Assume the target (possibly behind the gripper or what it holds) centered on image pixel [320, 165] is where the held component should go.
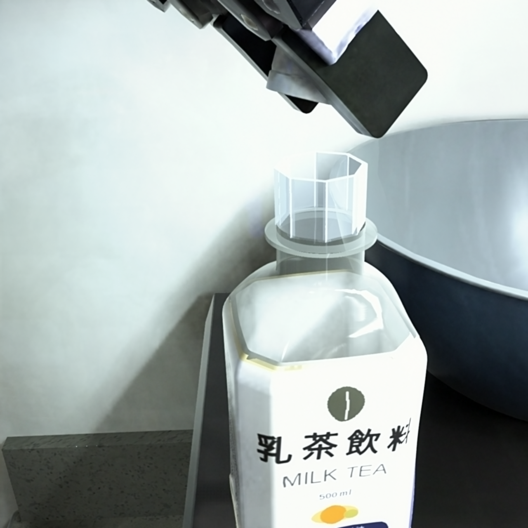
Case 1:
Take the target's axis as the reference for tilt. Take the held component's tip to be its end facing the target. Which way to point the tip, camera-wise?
Away from the camera.
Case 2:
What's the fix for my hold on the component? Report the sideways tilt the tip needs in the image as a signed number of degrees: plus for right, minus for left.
13°
